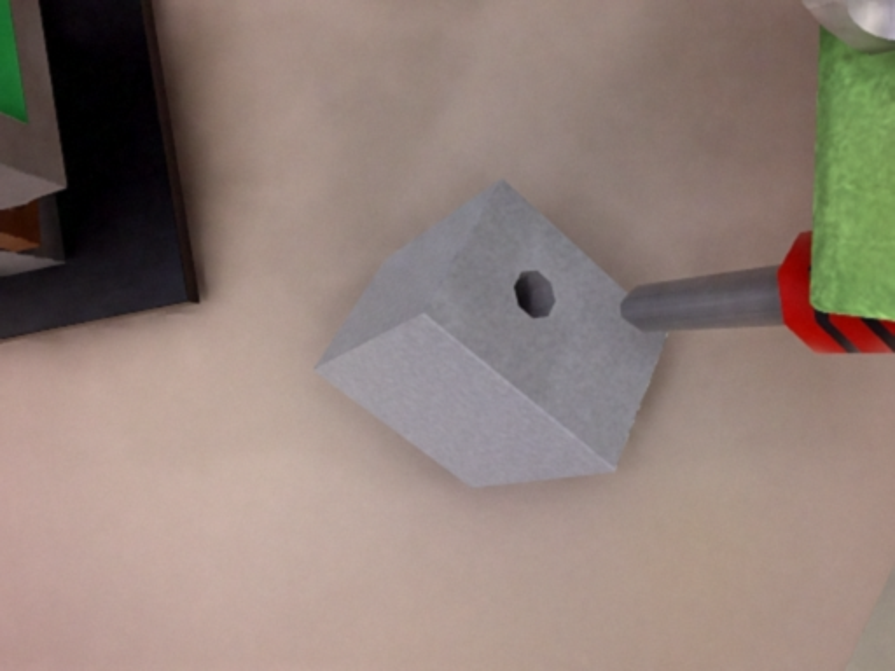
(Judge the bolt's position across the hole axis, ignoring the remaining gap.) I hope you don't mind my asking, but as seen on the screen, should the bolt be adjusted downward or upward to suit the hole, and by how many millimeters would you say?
Upward, 9 mm
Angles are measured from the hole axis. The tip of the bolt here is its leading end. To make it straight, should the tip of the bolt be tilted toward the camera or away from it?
The tip should be tilted 14° toward the camera.
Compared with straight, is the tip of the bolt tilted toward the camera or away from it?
The tip is tilted 14° away from the camera.
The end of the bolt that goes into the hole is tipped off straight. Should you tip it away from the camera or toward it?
toward
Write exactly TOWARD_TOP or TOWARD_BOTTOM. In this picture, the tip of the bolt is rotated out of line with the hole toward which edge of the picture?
TOWARD_TOP
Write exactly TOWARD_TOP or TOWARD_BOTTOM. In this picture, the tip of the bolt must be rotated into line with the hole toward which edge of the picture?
TOWARD_BOTTOM
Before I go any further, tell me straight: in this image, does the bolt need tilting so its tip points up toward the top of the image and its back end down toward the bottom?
No
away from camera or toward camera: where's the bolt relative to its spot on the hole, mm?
away from camera, 3 mm
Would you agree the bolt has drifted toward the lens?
No
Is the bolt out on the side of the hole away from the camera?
Yes
